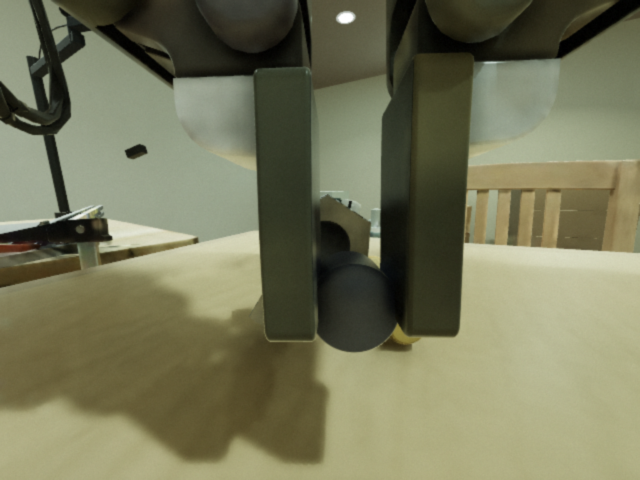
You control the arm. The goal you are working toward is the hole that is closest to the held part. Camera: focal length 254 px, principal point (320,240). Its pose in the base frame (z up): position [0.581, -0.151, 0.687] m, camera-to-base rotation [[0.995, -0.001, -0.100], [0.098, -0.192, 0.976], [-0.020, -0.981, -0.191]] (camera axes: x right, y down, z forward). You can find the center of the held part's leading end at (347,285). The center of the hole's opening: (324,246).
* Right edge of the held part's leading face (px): (382,286)
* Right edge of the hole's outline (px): (350,246)
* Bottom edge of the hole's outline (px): (324,270)
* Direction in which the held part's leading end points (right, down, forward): [0.03, -0.10, 0.99]
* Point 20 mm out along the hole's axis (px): (325,263)
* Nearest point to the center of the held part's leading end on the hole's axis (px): (325,272)
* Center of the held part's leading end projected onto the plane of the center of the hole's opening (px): (339,254)
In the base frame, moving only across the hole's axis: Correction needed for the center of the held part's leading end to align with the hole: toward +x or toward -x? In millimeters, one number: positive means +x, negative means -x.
-4.9
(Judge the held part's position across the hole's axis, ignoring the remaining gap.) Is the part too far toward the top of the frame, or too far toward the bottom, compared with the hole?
Too far toward the bottom
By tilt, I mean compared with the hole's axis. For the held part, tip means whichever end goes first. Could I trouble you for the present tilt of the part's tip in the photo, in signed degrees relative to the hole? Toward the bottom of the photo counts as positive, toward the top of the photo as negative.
+5°
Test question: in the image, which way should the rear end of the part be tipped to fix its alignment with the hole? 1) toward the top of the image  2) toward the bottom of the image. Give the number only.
2
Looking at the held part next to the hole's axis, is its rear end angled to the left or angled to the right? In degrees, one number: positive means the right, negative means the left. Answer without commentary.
-1
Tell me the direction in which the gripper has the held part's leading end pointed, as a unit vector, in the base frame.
[-0.07, 0.99, -0.09]
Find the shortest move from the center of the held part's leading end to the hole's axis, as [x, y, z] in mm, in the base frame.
[-4.9, -0.4, 3.0]
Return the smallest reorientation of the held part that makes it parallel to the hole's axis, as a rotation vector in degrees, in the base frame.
[5, 0, 1]
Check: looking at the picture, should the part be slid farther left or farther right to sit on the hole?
Farther left
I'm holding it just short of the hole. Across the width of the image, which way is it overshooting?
To the right.
